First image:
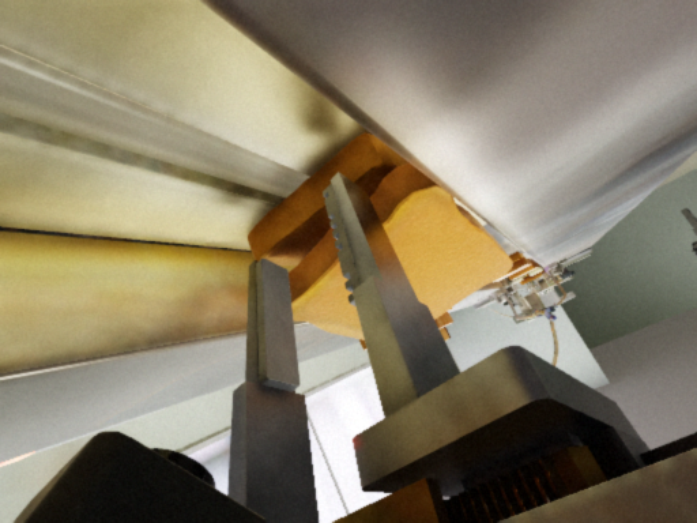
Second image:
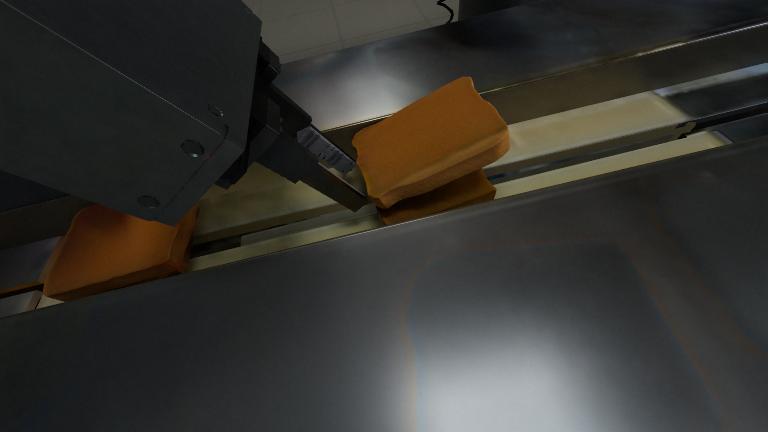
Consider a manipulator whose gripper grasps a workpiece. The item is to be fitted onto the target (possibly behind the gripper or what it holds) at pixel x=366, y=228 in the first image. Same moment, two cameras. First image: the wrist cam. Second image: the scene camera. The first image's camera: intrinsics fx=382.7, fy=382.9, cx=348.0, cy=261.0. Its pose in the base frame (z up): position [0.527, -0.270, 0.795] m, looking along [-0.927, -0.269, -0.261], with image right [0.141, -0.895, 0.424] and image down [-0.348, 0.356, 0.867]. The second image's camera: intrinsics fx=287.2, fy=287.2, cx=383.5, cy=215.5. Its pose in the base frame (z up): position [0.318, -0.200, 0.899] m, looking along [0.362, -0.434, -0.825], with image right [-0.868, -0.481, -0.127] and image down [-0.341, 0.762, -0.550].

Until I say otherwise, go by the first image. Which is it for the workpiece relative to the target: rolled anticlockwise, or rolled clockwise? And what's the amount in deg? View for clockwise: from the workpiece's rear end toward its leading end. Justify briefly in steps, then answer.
Across its leading end, its midline runs from (330, 310) to (468, 208)
Matched to the target, that would run from (335, 311) to (464, 204)
So it's rolled about 5° clockwise
Answer: clockwise, 5°
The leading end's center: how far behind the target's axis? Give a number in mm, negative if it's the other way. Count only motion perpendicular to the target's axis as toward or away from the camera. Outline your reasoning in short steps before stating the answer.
The first image: leading end at (394, 263), target at (366, 228)
The second image: leading end at (424, 149), target at (425, 173)
Let g be the gap along the axis, d the offset away from the first image's camera, and s the offset to the right in the first image
s ≈ 3.6 mm
In the first image it looks 18.6 mm out along the axis: 0.95 g + 0.31 d = 18.6
In the second image it looks -0.2 mm across the axis (right is positive): 1.0 d + 0.06 s = -0.2
Solving: g = 19.7 mm, d = -0.4 mm
Answer: -0.4
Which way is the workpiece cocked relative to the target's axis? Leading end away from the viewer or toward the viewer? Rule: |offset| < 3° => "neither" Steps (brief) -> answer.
If it were straight, the workpiece would be seen about 78° from end-on
It's seen about 60° from end-on
Its rear end leans 78 - 60 = 18° toward the viewer, so its leading end points away from the viewer
Answer: away
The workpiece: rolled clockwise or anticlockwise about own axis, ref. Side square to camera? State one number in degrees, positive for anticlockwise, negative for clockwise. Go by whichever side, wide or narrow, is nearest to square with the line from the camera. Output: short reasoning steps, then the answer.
Across its leading end, its midline runs from (330, 310) to (468, 208)
Square to the camera, that would run from (317, 303) to (474, 221)
So it's rolled about 18° anticlockwise
Answer: 18
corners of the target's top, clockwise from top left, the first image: (248, 268), (383, 159), (460, 196), (357, 265)
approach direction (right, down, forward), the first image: [-0.42, -0.87, 0.26]
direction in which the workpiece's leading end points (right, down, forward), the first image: [-0.34, -0.76, 0.55]
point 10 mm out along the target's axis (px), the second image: (425, 163)
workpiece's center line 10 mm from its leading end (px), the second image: (419, 138)
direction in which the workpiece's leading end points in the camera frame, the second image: [0.43, 0.54, 0.73]
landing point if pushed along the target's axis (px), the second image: (425, 169)
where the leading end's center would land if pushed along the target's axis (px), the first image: (373, 224)
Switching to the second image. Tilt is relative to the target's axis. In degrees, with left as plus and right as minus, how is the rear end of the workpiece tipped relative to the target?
+18°
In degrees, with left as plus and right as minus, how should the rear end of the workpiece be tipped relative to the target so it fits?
-18°
